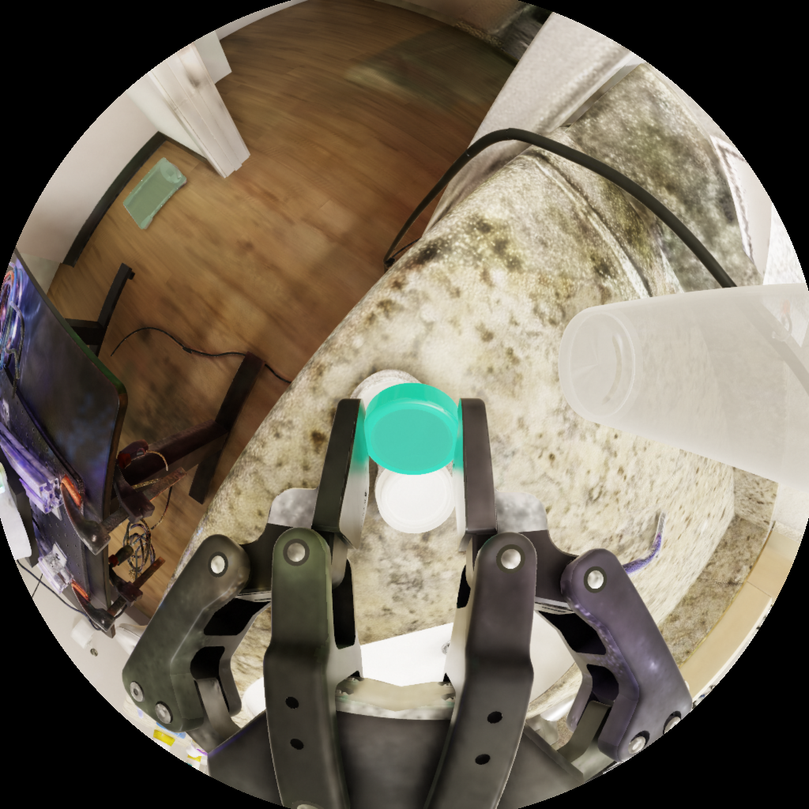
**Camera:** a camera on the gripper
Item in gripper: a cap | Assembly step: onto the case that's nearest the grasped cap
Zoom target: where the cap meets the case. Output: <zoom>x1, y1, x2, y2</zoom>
<zoom>300, 280, 490, 470</zoom>
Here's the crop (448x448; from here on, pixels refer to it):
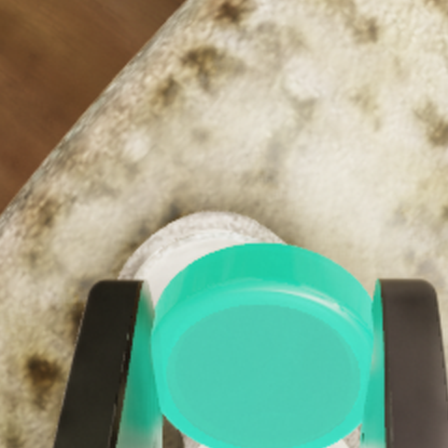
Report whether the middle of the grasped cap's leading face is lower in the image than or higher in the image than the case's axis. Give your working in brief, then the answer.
Leading end at (265, 341), case at (217, 323)
Gap along the axis ≈ 10.2 mm
Pushed straight on, it lands at (254, 327)
Its miss has a component of 4.5 px down in the image
Scale that way ≈ 6.58 px/mm
Offset = 4.5 / 6.58 = 0.7 mm
So: Lower
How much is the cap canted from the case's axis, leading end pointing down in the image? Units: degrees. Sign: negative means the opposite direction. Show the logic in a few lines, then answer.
Leading end at (265, 341)
10 mm back along its center line: (262, 391)
If it were straight, that would be at (279, 358)
The difference has a component of 34.1 px down in the image
At about 7.87 px/mm, that's 34.1 / 7.87 = 4.3 mm
Its tail end leans asin(4.3 / 10) = 25° that way, so its leading end points up in the image
So: -25
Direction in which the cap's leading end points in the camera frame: [0.06, -0.56, 0.83]
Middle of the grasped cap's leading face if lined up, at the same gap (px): (224, 337)
